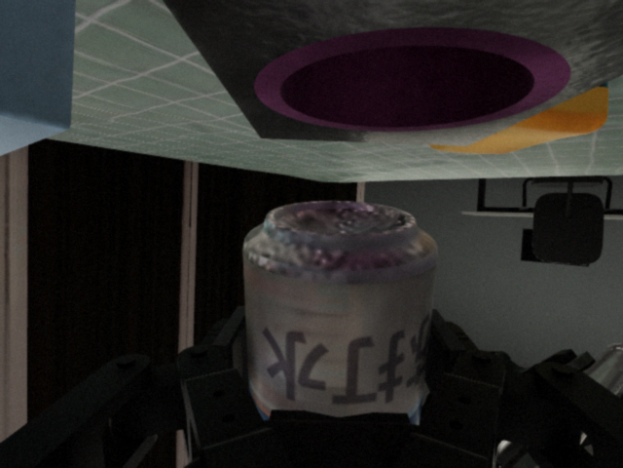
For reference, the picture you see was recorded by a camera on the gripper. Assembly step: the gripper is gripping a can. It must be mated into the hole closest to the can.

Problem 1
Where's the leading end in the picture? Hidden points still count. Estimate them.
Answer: (339, 214)
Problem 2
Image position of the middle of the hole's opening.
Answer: (397, 99)
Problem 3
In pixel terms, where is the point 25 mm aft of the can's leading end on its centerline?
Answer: (337, 283)
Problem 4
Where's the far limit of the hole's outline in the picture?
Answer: (389, 127)
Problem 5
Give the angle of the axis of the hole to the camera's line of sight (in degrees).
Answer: 72.9
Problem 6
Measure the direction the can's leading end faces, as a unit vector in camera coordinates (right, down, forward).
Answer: [0.01, -0.96, -0.28]
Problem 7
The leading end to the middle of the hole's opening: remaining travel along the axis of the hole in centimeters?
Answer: 3.4 cm
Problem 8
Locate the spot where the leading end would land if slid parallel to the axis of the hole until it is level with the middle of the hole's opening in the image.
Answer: (344, 112)
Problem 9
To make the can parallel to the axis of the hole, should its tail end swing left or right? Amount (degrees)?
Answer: 0.4 deg right
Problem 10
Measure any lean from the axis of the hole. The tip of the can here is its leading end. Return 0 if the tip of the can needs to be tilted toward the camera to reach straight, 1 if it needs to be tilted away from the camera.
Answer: 1
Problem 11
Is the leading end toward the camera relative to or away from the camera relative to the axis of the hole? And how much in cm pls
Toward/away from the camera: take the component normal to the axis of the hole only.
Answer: 1.3 cm away
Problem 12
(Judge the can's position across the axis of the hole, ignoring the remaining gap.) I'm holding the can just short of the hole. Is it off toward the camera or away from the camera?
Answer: It's off away from the camera.
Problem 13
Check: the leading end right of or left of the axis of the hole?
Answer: left
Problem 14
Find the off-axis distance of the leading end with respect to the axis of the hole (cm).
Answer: 2.1
